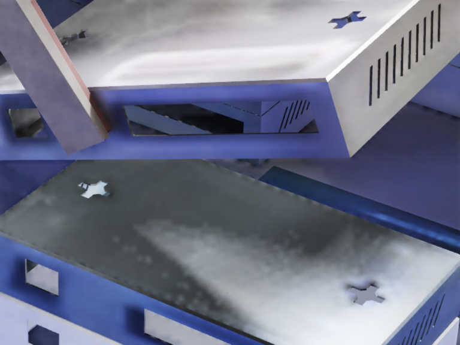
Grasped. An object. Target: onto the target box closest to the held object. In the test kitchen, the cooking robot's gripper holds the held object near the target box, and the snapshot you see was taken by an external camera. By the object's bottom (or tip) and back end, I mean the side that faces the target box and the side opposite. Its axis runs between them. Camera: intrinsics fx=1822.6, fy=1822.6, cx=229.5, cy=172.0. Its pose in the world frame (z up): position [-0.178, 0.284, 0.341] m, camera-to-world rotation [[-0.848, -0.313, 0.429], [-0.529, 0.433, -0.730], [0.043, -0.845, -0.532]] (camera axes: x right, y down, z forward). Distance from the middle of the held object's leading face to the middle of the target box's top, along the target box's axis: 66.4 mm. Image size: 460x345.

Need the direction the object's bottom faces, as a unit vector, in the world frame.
[-0.36, -0.05, -0.93]
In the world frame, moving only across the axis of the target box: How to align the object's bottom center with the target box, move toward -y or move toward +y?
-y
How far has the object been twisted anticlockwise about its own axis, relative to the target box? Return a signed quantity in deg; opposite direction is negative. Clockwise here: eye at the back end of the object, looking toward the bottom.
-0.8
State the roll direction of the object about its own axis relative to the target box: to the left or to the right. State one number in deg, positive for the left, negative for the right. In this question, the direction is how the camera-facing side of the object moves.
0.8
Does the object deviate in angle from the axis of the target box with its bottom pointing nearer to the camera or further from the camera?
Nearer
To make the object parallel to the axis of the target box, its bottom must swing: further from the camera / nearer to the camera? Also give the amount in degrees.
8.6° further
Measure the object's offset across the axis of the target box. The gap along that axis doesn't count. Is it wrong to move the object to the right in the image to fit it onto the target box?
No
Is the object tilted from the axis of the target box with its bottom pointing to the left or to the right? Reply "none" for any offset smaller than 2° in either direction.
Right
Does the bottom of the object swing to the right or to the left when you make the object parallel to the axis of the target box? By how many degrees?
19.5° left
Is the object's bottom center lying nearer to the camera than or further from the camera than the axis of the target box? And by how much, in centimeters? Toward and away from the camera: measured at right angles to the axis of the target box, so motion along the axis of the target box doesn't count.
0.6 cm nearer
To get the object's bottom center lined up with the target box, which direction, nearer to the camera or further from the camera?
Further
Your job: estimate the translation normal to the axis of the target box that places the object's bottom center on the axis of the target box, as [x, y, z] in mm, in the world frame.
[0.9, -6.6, 0.0]
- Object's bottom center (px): (224, 99)
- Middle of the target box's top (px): (224, 240)
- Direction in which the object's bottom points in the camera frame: [0.29, 0.88, 0.38]
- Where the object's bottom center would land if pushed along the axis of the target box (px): (217, 249)
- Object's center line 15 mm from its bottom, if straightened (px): (226, 63)
